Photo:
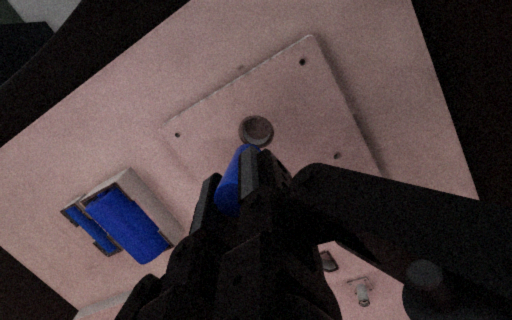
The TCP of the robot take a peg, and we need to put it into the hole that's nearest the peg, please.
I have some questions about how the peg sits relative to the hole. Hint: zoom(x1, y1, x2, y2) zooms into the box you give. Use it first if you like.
zoom(150, 80, 330, 260)
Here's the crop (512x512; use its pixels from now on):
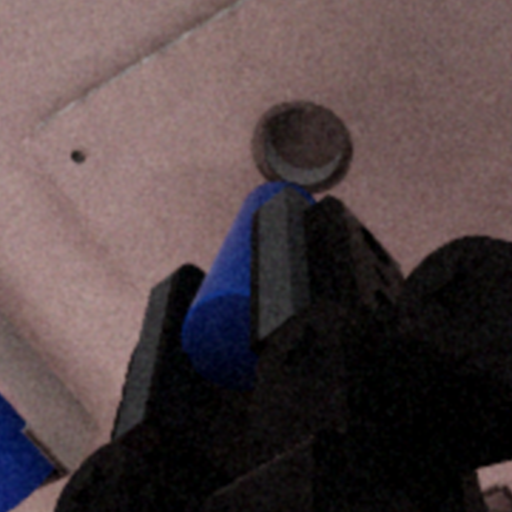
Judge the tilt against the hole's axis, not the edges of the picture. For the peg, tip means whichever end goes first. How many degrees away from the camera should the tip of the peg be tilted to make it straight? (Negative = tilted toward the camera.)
-8°
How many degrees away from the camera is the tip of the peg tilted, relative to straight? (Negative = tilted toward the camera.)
8°
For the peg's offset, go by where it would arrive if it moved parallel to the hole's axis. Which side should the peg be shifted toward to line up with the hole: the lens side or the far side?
the lens side
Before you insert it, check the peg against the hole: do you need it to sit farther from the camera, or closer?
Closer
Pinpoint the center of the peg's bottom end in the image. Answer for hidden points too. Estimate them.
(280, 219)
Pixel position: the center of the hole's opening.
(302, 150)
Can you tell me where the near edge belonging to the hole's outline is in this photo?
(313, 115)
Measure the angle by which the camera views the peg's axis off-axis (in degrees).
21°
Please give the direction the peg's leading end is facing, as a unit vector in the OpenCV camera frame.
[0.10, -0.35, 0.93]
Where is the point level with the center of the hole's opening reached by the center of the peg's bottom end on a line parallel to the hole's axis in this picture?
(298, 163)
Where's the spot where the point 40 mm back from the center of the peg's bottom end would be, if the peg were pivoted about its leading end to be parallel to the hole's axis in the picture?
(242, 342)
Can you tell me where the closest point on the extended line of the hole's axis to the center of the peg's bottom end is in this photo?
(285, 204)
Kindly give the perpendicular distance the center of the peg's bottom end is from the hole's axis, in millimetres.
3 mm
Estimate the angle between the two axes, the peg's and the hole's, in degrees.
8°
